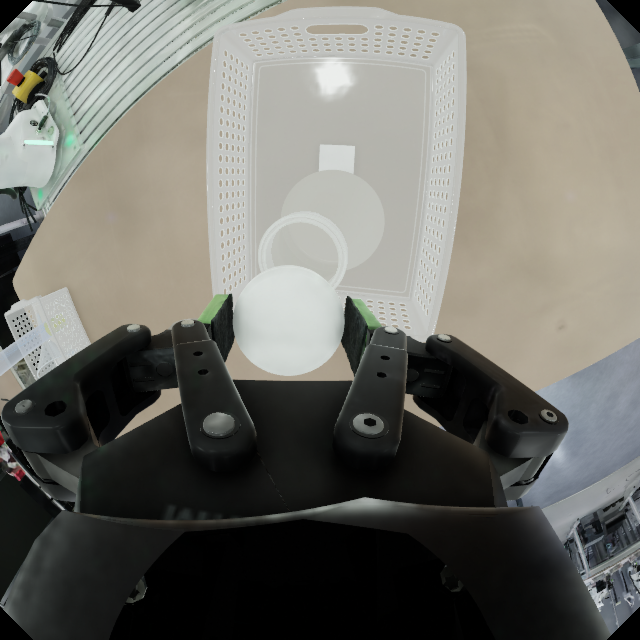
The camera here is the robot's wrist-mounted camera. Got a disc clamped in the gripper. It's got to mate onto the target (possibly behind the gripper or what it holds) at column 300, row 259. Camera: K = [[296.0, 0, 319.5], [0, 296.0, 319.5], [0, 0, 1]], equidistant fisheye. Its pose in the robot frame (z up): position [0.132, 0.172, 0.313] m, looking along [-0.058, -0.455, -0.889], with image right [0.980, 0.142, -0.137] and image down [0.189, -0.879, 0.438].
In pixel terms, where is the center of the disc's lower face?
(288, 317)
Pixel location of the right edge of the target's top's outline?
(347, 261)
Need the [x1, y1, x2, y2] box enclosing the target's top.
[257, 213, 347, 302]
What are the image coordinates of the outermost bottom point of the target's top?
(301, 302)
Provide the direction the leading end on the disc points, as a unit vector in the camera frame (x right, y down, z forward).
[-0.11, -0.26, 0.96]
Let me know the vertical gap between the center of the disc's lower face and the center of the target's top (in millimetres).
10 mm
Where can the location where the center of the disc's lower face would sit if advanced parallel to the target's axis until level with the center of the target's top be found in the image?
(292, 309)
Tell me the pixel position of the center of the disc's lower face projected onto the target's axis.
(296, 265)
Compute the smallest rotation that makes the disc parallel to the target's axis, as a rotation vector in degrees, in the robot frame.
[13, -12, 0]
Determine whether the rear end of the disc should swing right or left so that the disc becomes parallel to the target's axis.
Left
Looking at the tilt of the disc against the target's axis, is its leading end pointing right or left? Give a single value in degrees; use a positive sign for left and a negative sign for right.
14
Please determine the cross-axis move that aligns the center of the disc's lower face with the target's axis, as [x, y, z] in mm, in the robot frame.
[1.0, 27.9, 0.0]
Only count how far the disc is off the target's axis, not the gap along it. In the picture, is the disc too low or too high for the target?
It's too low in the picture.
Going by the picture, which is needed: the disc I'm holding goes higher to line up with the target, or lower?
higher
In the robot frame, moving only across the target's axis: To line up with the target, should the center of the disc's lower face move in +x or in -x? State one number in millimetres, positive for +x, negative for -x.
1
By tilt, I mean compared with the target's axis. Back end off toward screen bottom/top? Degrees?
Toward screen top, 11°
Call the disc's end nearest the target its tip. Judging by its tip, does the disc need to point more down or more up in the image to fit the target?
up
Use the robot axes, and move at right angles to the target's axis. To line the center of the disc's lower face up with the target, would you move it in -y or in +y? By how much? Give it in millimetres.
+y, 28 mm
